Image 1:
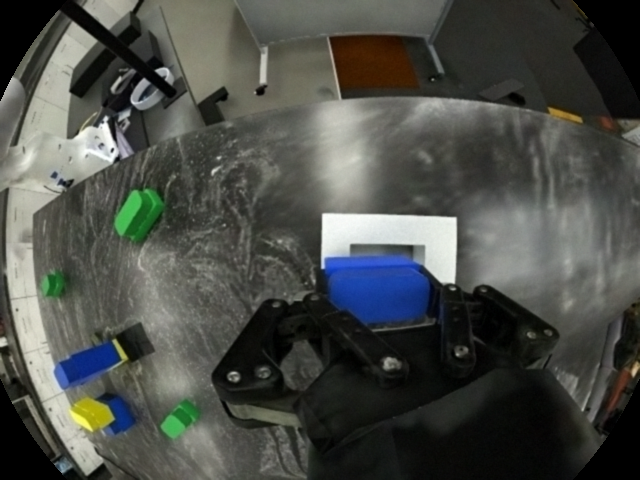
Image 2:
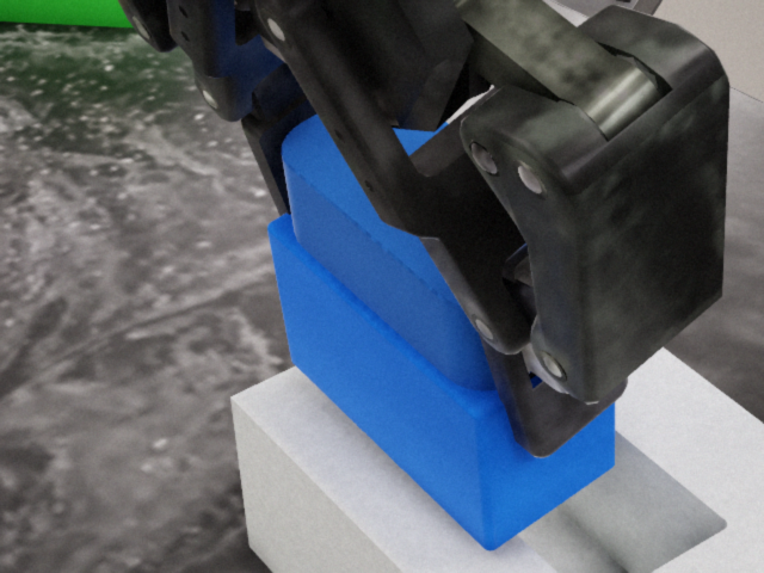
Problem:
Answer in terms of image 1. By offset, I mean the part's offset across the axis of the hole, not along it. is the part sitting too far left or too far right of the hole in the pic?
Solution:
too far left
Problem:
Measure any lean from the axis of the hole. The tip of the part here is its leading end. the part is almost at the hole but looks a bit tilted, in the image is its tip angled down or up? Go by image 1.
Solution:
its tip is angled up.
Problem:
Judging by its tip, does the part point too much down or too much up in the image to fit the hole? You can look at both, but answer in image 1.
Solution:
up
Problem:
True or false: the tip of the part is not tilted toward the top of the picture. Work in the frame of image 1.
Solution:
False
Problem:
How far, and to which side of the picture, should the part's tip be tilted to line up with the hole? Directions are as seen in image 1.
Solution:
5° to the right
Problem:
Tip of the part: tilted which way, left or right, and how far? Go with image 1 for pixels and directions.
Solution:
5° to the left
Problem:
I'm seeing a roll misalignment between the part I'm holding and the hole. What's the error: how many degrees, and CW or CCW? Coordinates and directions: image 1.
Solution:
2° CCW
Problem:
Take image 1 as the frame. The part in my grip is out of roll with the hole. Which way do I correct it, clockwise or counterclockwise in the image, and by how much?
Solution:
Clockwise, by 2°.
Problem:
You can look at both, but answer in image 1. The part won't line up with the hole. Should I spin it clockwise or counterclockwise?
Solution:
Spin it 2° clockwise.
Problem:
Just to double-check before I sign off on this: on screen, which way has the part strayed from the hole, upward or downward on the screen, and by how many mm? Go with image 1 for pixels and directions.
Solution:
Downward, 8.8 mm
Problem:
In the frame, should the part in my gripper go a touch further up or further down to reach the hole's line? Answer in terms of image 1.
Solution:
up
